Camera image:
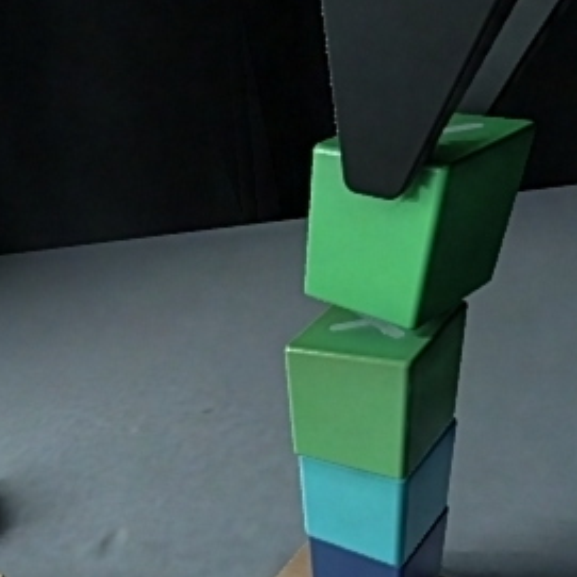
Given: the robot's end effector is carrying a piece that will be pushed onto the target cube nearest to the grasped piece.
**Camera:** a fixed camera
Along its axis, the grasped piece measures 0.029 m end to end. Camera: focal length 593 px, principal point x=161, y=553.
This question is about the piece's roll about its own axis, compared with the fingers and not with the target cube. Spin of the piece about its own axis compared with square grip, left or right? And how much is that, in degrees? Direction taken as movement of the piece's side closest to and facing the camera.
11° left
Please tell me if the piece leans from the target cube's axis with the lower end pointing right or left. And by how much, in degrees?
7° left
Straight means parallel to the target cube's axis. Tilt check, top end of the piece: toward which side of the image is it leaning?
Right
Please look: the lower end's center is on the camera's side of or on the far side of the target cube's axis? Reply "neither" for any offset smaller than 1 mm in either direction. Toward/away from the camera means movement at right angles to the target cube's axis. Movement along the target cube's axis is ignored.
far side
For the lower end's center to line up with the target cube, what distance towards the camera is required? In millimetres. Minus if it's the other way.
10
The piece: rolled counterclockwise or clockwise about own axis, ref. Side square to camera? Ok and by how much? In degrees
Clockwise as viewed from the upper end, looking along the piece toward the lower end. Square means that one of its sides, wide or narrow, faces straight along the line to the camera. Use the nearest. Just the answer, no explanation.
31° clockwise
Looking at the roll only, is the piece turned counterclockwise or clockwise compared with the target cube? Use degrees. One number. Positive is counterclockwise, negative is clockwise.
-10
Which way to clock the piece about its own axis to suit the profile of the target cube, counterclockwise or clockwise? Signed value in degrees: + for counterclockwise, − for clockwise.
10
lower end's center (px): x=395, y=288
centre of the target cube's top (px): x=374, y=322
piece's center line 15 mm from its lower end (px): x=408, y=215
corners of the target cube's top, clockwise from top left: x=280, y=346, x=345, y=289, x=471, y=297, x=412, y=364
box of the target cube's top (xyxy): [280, 289, 471, 364]
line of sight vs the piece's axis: 66°
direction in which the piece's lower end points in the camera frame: [0.11, 0.67, 0.73]
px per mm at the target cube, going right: 4.9
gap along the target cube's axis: 3 mm
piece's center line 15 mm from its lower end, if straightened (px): x=398, y=215
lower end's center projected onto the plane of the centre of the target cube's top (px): x=395, y=300
